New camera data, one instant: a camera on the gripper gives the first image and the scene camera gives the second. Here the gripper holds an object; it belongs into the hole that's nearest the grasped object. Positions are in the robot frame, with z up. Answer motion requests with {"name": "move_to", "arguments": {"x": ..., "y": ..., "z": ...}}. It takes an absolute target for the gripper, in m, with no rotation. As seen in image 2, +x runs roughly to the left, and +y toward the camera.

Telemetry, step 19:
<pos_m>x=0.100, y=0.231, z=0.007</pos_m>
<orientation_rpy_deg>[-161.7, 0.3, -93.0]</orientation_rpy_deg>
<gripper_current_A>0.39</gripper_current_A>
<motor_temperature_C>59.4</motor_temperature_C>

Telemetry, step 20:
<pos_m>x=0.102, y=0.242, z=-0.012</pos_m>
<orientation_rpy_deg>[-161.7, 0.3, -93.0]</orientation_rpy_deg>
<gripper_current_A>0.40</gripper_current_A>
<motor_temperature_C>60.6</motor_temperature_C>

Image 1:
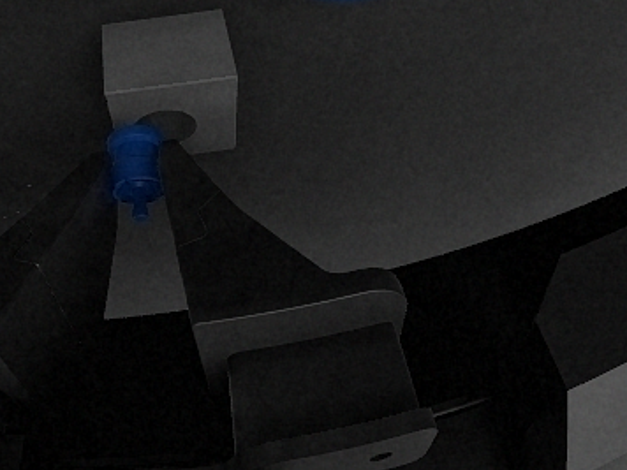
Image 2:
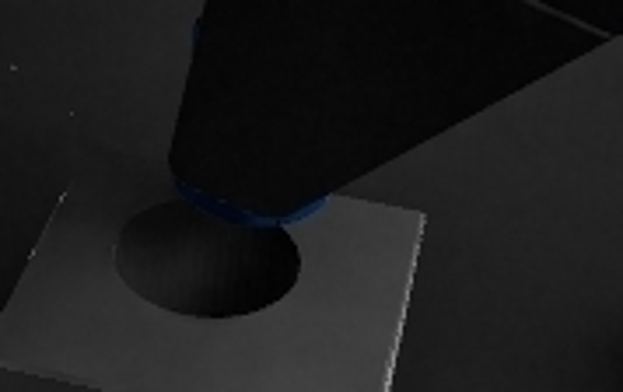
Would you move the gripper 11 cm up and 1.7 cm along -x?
{"name": "move_to", "arguments": {"x": 0.085, "y": 0.242, "z": 0.098}}

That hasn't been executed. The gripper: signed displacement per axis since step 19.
x=0.002, y=0.011, z=-0.019

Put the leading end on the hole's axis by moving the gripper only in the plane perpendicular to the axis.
{"name": "move_to", "arguments": {"x": 0.105, "y": 0.249, "z": -0.012}}

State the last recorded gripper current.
0.40 A
